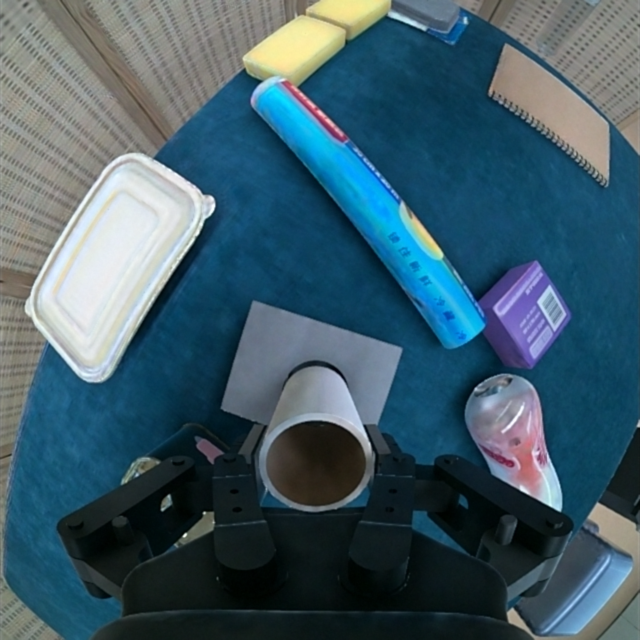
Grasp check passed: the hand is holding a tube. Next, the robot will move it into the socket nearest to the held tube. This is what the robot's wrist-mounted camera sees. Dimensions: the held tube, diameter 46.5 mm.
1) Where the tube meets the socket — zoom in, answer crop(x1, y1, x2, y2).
crop(230, 340, 400, 510)
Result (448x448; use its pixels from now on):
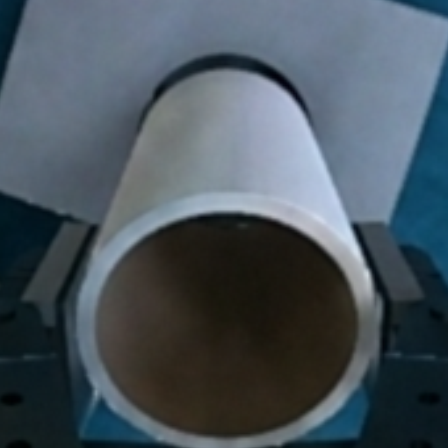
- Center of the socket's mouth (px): (225, 141)
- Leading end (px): (225, 156)
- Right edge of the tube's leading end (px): (314, 155)
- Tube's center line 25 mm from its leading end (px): (225, 186)
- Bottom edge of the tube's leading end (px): (226, 238)
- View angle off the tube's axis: 16 degrees
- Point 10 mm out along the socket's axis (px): (225, 149)
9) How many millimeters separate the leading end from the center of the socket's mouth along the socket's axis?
Can't tell exactly from nearly end-on: roughly 0 to 9 mm. A side view would help.
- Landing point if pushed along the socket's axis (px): (225, 153)
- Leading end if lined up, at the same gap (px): (225, 145)
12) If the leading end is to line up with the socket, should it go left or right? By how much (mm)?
0.1 mm left
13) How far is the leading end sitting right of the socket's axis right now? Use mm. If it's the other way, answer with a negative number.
+0.1
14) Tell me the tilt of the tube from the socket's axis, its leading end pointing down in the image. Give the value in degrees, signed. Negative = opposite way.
-4
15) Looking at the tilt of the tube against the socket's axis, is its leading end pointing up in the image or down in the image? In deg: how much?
4 degrees up
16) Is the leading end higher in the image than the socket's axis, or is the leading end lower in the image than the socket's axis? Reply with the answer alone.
Lower
